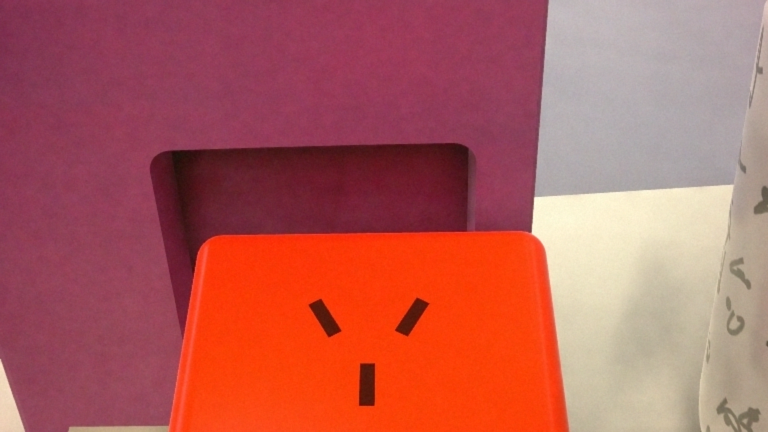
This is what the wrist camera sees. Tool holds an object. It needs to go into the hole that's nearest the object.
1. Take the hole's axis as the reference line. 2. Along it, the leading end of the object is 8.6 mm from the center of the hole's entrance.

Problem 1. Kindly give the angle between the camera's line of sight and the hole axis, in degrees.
37
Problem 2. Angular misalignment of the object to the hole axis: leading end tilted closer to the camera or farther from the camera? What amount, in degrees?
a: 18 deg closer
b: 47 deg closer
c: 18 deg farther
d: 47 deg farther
a
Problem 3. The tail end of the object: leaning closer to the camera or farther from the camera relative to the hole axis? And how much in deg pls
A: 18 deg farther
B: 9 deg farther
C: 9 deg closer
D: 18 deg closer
A
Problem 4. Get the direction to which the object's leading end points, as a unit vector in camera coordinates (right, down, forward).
[0.01, -0.78, 0.63]
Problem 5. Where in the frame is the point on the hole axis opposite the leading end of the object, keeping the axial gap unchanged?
(319, 303)
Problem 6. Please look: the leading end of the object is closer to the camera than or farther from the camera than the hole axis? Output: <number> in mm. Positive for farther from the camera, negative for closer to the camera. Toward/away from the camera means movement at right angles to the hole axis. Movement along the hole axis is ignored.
+2.6
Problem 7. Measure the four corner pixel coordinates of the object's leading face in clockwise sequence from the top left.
(204, 229), (538, 224), (512, 385), (251, 388)
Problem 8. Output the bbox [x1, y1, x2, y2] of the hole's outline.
[145, 141, 477, 390]
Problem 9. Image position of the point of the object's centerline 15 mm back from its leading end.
(375, 383)
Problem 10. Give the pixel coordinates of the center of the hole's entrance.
(322, 277)
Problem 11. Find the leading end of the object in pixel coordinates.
(376, 316)
